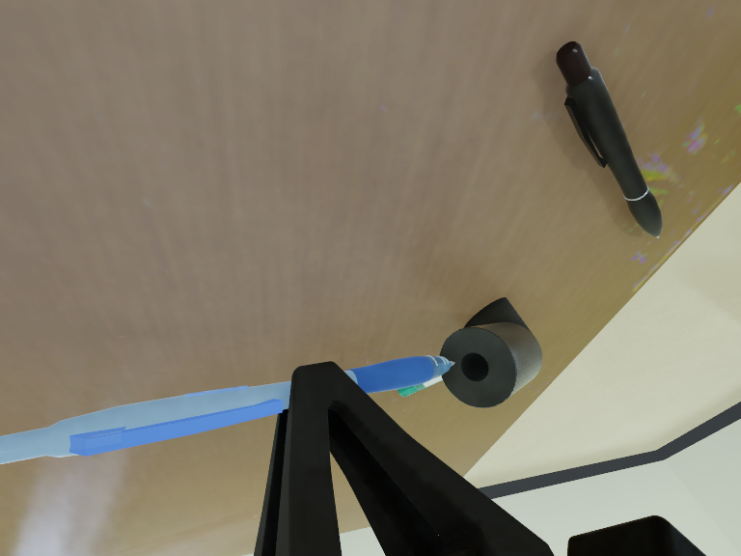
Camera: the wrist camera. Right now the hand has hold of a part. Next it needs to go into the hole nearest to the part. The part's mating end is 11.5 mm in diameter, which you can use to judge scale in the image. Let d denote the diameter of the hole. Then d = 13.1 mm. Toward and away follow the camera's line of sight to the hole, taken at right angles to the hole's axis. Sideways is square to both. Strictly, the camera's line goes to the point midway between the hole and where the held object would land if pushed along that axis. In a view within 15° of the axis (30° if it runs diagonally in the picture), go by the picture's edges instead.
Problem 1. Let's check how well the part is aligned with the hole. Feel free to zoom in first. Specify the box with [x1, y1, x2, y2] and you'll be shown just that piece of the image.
[380, 300, 530, 450]
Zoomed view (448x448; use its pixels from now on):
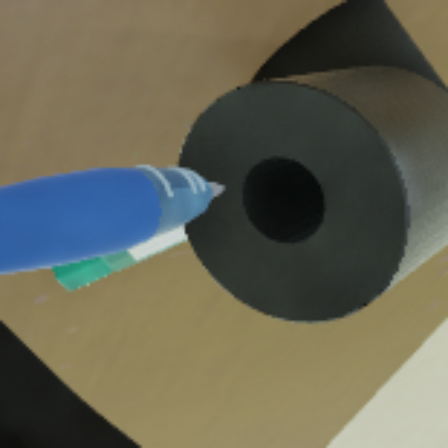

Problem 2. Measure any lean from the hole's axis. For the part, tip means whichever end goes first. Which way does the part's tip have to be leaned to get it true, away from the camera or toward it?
Away

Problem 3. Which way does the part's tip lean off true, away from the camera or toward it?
Toward

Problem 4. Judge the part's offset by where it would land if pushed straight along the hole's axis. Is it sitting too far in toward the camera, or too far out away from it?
Too far out away from it

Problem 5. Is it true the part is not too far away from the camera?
No

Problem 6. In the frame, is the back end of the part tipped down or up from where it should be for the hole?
up

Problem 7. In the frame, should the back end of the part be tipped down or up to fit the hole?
down

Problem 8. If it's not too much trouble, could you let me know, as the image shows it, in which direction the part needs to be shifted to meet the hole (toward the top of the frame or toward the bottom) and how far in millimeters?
Toward the bottom of the frame, 4.7 mm
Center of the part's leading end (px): [222, 187]
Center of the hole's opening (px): [282, 200]
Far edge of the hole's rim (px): [245, 213]
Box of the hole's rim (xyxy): [242, 157, 324, 243]
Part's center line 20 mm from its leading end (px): [128, 205]
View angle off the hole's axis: 23.3 deg
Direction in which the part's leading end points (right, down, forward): [0.81, 0.03, 0.59]
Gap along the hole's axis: 9.3 mm
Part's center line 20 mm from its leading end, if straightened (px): [160, 208]
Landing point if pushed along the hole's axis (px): [246, 179]
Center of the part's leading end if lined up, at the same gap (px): [259, 209]
